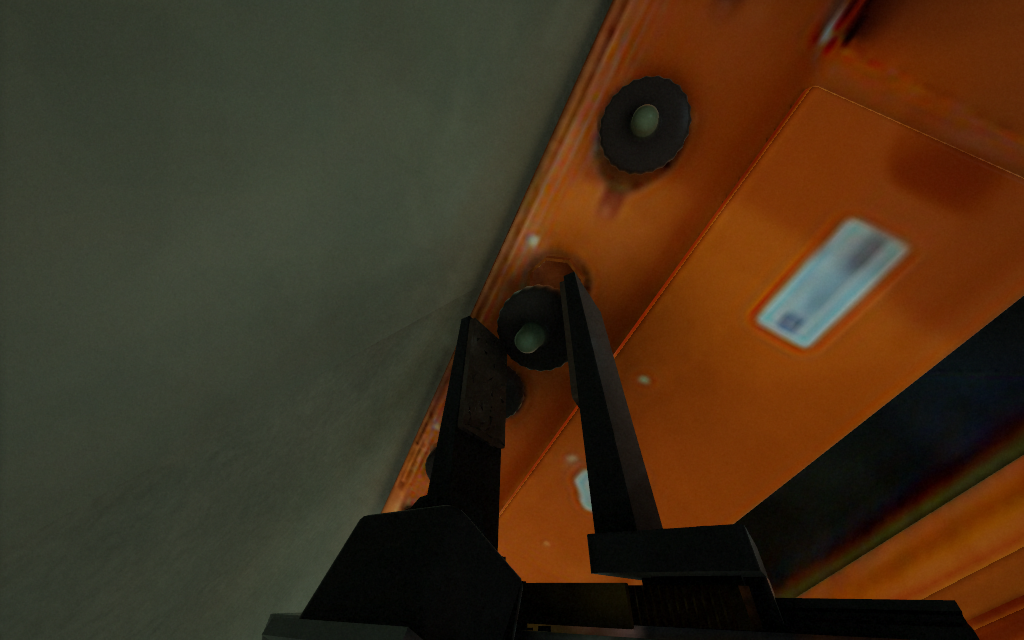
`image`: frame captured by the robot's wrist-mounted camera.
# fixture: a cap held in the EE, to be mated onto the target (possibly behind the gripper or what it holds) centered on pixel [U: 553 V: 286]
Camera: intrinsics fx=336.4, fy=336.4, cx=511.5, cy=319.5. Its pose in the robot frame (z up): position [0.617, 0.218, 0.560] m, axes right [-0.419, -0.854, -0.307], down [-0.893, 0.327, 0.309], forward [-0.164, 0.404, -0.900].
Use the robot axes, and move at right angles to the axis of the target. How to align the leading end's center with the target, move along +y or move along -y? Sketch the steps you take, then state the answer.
Move right ≈ -1.9 mm, along [-0.44, -0.90, 0.00]
Move toward the bottom of the picture ≈ -9.2 mm, along [-0.90, 0.44, 0.00]
y: -1.9 × -0.9 + -9.2 × 0.44 = -2.3 mm
Final answer: -y
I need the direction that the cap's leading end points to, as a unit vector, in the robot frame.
[-0.07, -0.01, -1.00]
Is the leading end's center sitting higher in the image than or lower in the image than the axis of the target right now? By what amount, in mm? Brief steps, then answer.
Leading end at [542, 325], target at [553, 286]
Gap along the axis ≈ 33.2 mm
Pushed straight on, it lands at [556, 304]
Its miss has a component of 17.4 px toward the bottom of the picture
Scale that way ≈ 1.9 px/mm
Offset = 17.4 / 1.9 = 9.2 mm
Final answer: 9.2 mm lower
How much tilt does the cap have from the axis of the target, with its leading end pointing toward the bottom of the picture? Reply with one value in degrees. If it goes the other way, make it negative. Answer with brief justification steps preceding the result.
Leading end at [542, 325]
20 mm back along its center line: [527, 339]
If it were straight, that would be at [530, 342]
The difference has a component of 2.7 px toward the top of the picture
At about 2.49 px/mm, that's 2.7 / 2.49 = 1.1 mm
Its tail end leans asin(1.1 / 20) = 3° that way, so its leading end points toward the bottom of the picture
Final answer: 3
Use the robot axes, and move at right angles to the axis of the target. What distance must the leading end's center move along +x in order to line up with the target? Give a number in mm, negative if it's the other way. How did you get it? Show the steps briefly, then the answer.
Move right ≈ -1.9 mm, along [-0.44, -0.90, 0.00]
Move toward the bottom of the picture ≈ -9.2 mm, along [-0.90, 0.44, 0.00]
x: -1.9 × -0.44 + -9.2 × -0.9 = 9.1 mm
Final answer: 9.1
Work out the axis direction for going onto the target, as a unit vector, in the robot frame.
[0.00, 0.00, -1.00]
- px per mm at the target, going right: 2.0
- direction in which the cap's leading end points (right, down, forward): [0.35, -0.25, 0.90]
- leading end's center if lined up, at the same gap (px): [538, 304]
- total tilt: 4°
